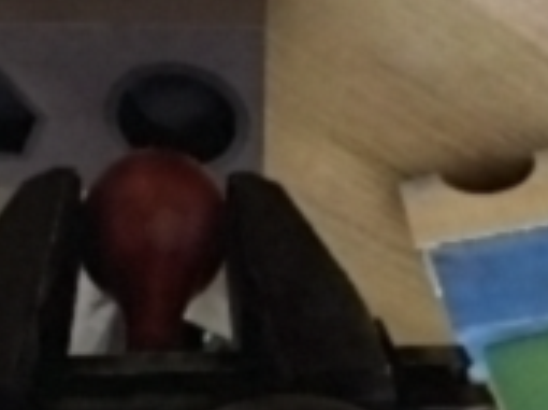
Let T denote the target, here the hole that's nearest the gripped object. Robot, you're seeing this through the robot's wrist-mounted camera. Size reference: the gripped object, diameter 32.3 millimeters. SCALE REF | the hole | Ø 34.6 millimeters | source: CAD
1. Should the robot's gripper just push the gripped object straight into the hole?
No. Tilt the gripped object's tail end 9° to the left and 11° away from the viewer, pivoting on its leading end. Shift the gripped object 3.0 mm away from the viewer. Then slide it straight in.
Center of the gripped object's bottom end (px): (154, 197)
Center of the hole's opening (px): (175, 123)
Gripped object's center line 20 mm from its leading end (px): (153, 266)
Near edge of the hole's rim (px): (187, 75)
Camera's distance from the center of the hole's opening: 14.4 cm
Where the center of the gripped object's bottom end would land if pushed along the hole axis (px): (175, 114)
